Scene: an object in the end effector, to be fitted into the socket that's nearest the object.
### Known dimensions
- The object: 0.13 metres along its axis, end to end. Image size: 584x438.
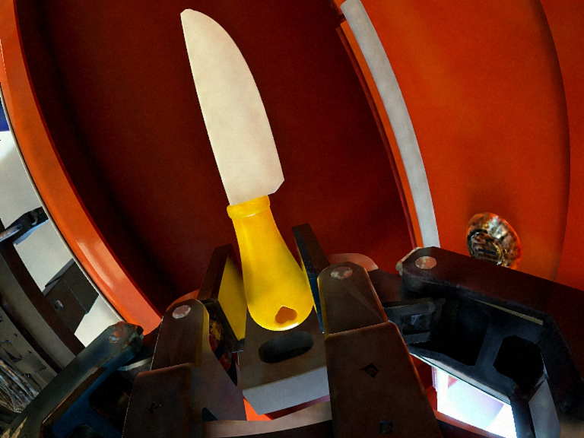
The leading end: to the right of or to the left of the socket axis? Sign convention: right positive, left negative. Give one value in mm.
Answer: 4.8
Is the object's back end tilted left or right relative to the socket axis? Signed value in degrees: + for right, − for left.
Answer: 0
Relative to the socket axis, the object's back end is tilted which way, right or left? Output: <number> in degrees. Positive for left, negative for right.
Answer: 0
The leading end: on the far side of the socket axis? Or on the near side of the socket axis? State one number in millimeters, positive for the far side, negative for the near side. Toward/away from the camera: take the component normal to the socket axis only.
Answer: -4.8
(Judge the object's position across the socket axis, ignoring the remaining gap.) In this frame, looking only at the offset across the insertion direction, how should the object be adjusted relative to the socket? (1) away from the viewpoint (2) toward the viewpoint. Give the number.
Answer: 1
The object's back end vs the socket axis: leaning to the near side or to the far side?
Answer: far side
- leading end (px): (288, 324)
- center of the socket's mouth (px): (285, 346)
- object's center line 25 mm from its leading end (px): (272, 276)
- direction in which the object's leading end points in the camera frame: [0.25, 0.92, 0.30]
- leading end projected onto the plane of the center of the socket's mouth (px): (297, 350)
